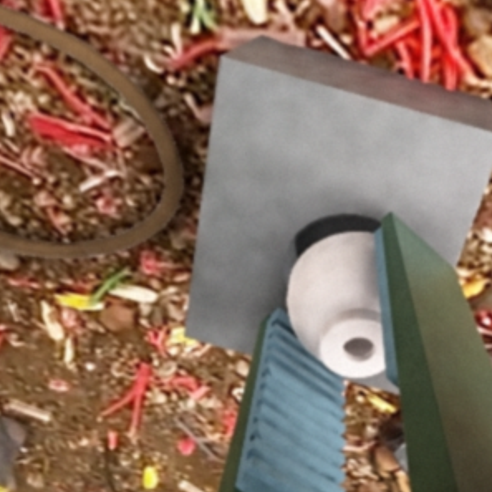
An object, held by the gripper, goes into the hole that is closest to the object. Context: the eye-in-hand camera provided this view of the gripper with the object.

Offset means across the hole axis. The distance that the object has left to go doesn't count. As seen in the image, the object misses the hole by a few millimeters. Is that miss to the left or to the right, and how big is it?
To the right, 2 mm

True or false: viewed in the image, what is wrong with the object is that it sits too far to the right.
True

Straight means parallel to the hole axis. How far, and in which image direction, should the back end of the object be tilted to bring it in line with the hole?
9° to the left
